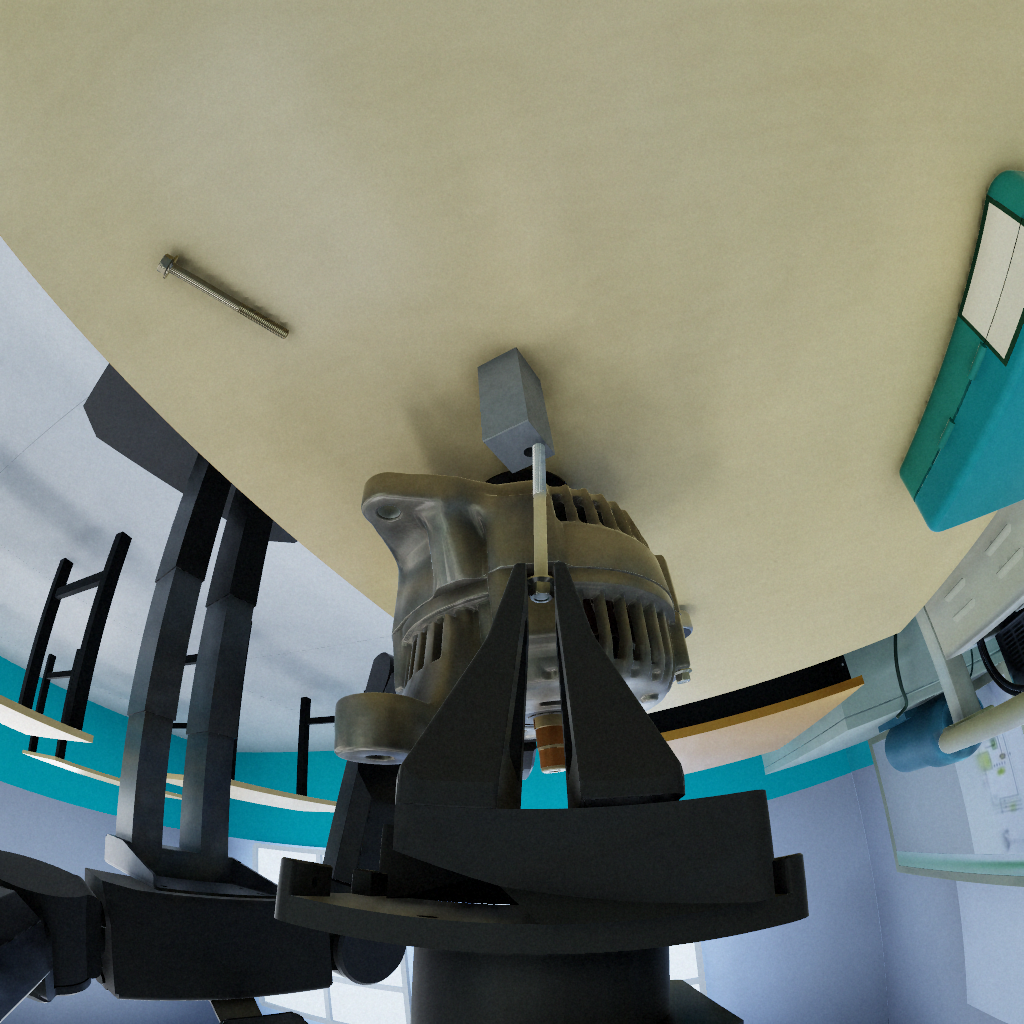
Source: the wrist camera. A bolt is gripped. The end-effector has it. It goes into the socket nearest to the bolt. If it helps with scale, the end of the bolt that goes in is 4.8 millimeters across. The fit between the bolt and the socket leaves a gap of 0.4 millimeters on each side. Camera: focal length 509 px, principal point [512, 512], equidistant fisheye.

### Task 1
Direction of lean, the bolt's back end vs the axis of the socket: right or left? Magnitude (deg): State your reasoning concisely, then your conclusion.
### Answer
Leading end at [538, 446]
50 mm back along its center line: [540, 559]
If it were straight, that would be at [557, 558]
The difference has a component of 16.5 px left
At about 3.14 px/mm, that's 16.5 / 3.14 = 5.3 mm
Its back end leans asin(5.3 / 50) = 6° that way, so its leading end points right
=> 6° left

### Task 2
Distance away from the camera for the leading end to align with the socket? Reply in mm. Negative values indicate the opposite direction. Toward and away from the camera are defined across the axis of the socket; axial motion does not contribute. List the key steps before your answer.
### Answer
Leading end at [538, 446], socket at [530, 452]
Gap along the axis ≈ 2.2 mm
Pushed straight in, it lands at [537, 442]
Its miss has a component of 8.7 px towards the camera
Scale that way ≈ 1.79 px/mm
Offset = 8.7 / 1.79 = 4.9 mm
=> +4.9

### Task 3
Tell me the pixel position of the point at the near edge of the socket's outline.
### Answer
[529, 447]

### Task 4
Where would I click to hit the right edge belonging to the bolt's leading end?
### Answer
[544, 445]

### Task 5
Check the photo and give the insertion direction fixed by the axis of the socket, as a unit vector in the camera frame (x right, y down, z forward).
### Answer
[-0.09, -0.80, 0.60]

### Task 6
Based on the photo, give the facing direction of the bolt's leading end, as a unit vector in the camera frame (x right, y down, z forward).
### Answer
[0.02, -0.80, 0.60]
